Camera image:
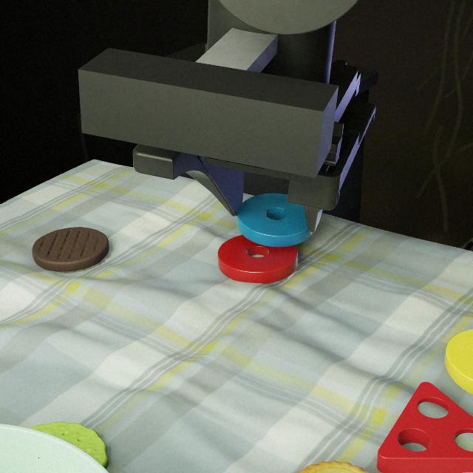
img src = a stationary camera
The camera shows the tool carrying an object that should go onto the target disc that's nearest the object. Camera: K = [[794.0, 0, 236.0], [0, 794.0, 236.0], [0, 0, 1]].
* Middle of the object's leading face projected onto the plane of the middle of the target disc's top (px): (275, 231)
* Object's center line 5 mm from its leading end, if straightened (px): (275, 217)
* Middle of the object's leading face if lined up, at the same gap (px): (257, 245)
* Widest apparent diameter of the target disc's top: 80 px
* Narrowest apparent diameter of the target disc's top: 39 px

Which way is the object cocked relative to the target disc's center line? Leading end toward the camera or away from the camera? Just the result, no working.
Away

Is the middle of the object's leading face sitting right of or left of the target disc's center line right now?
Right
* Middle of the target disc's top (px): (257, 251)
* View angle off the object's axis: 56 degrees
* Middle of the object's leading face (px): (275, 225)

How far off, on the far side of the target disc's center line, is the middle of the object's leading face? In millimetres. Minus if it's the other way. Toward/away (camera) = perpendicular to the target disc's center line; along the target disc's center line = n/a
24

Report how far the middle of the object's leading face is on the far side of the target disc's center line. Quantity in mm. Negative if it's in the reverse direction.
24
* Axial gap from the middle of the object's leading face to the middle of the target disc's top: 4 mm
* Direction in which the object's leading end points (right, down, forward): [-0.03, 0.81, 0.58]

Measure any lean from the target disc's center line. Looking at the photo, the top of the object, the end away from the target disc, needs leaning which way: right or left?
left

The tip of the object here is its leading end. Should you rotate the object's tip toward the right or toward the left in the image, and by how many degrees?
Toward the right, 3°
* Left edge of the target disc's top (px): (217, 251)
